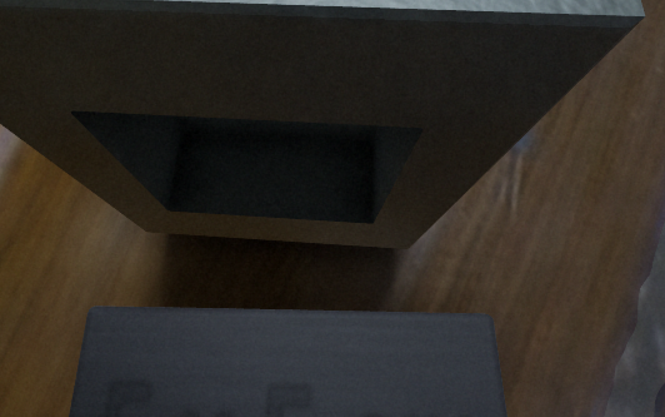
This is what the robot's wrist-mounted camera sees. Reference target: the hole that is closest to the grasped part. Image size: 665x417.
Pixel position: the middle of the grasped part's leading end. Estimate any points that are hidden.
[291, 320]

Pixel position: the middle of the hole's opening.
[259, 181]

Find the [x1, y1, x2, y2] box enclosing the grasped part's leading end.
[86, 305, 495, 329]

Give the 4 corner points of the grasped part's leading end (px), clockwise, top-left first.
[86, 305], [495, 313], [404, 329], [183, 324]

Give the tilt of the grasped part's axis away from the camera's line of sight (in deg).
87

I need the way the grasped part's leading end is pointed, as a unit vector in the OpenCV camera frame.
[0.02, -0.93, 0.38]

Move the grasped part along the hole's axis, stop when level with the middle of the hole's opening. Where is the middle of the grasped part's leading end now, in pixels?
[301, 176]

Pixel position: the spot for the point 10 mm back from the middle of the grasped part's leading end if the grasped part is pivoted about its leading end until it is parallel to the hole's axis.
[287, 380]

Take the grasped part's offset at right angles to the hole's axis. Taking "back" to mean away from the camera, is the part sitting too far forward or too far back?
too far forward

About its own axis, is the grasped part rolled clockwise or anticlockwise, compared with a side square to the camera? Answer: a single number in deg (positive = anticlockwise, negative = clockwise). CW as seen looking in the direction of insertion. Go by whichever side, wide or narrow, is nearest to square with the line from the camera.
1

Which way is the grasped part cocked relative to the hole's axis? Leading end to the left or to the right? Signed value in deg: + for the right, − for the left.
-3
